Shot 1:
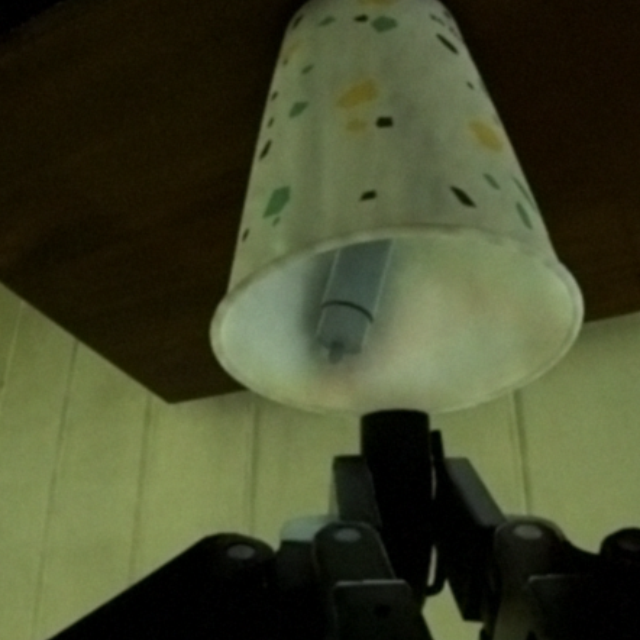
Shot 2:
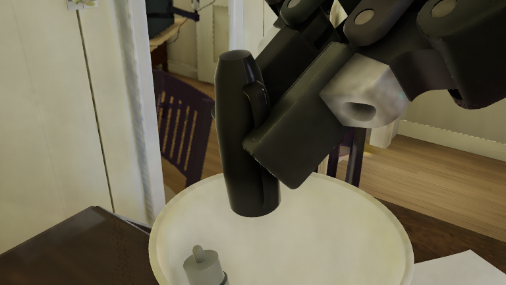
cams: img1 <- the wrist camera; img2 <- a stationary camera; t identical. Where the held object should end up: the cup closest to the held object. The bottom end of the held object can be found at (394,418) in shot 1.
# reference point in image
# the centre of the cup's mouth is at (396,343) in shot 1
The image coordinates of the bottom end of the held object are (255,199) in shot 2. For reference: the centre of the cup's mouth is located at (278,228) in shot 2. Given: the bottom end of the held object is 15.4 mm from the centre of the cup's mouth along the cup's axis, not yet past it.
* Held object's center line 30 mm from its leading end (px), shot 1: (398,542)
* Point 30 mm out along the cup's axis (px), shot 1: (401,461)
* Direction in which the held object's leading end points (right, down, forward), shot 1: [0.02, -0.93, 0.37]
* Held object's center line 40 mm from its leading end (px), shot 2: (239,86)
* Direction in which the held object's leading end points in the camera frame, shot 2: [0.11, 0.85, 0.51]
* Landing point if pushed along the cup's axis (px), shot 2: (254,237)
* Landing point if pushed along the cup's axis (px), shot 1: (392,362)
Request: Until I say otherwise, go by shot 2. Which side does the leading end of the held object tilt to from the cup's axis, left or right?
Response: Right
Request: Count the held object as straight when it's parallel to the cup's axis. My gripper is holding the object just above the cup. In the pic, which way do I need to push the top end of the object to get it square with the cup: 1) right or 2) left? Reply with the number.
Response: 1
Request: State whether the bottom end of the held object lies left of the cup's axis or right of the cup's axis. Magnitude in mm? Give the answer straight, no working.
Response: Left, 8.1 mm
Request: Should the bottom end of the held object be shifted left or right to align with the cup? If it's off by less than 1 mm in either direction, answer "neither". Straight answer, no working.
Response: Right
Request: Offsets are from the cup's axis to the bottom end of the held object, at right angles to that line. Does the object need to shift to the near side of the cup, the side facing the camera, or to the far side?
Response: far
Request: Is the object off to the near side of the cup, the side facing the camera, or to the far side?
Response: near
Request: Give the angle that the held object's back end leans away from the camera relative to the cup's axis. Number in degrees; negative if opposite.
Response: -5
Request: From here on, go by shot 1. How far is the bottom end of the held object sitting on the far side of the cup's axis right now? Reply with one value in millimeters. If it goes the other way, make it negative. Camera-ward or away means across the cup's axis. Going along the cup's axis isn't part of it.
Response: 9.4
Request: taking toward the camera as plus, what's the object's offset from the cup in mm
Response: -9.4 mm
